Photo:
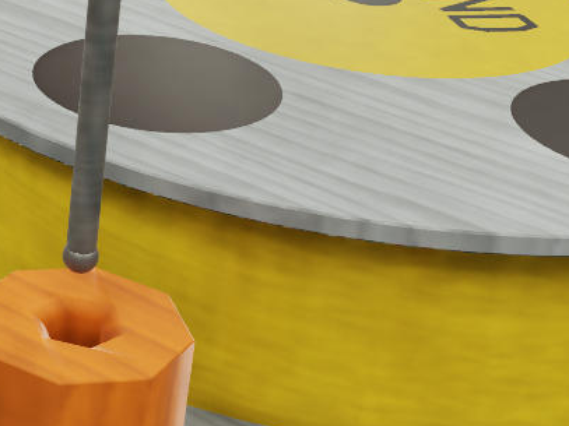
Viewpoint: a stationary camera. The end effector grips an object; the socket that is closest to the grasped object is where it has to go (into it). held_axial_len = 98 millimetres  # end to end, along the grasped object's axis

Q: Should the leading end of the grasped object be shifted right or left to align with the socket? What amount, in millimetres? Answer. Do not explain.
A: 0 mm
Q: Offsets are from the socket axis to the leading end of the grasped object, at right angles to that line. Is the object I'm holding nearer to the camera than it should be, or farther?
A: It's nearer than it should be.
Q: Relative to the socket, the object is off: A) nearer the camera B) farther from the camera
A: A
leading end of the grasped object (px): (79, 271)
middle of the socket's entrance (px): (78, 321)
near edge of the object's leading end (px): (78, 280)
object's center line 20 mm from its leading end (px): (96, 85)
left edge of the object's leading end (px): (61, 269)
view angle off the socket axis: 58.9°
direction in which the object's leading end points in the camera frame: [-0.05, 0.89, 0.46]
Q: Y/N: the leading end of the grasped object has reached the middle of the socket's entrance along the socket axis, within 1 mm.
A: no
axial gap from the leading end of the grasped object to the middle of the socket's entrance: 7 mm
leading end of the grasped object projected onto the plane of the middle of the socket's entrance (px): (73, 328)
